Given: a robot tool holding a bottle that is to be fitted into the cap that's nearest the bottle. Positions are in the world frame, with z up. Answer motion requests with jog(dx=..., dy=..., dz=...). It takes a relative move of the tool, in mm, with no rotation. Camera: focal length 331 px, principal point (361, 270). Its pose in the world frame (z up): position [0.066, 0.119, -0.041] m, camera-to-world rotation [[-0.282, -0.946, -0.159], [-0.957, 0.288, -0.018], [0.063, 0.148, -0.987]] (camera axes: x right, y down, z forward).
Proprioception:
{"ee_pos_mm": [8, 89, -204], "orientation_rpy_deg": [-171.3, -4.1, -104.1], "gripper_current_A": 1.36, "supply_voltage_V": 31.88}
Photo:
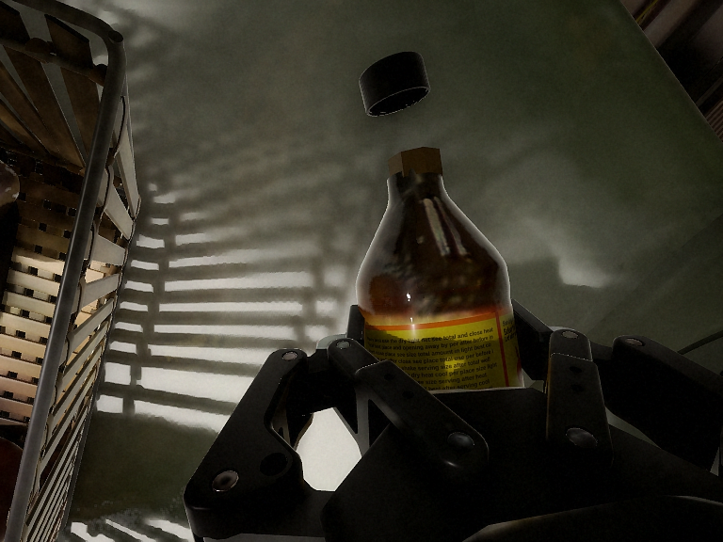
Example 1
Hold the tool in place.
jog(dx=0, dy=0, dz=0)
